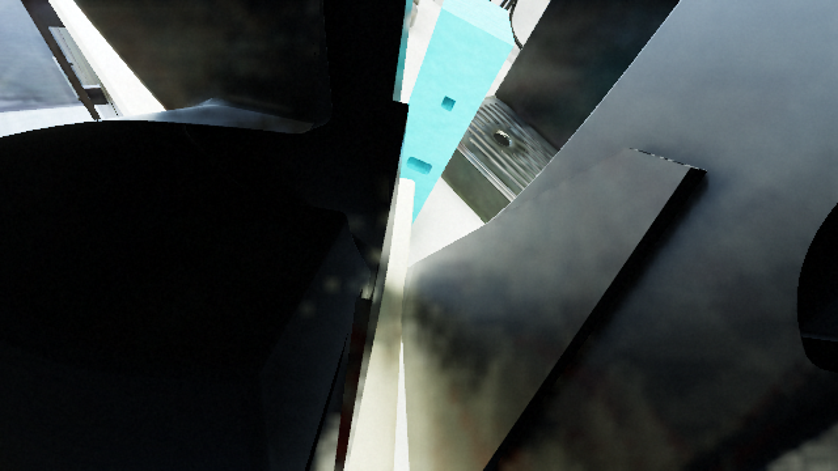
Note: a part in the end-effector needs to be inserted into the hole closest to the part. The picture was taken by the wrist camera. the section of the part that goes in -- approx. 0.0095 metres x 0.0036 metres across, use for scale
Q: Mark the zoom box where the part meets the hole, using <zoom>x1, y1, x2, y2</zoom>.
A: <zoom>330, 100, 470, 240</zoom>
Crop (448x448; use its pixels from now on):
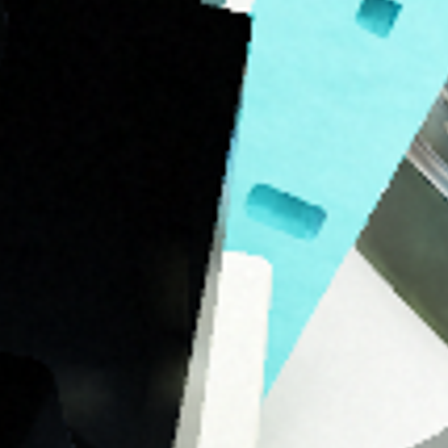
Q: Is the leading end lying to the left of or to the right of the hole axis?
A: left
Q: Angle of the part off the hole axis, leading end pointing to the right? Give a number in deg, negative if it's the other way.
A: -6.0
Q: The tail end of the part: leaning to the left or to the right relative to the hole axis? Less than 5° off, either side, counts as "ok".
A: right
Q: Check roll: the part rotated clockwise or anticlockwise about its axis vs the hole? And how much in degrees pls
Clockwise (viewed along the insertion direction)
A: anticlockwise, 9.7°
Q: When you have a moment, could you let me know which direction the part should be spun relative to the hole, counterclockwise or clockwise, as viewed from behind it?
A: Clockwise
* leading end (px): (242, 259)
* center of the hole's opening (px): (284, 212)
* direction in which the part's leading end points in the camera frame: [0.05, -0.80, 0.60]
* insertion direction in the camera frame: [0.14, -0.76, 0.64]
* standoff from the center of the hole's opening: 13 mm
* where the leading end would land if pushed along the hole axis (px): (256, 209)
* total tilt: 6.4°
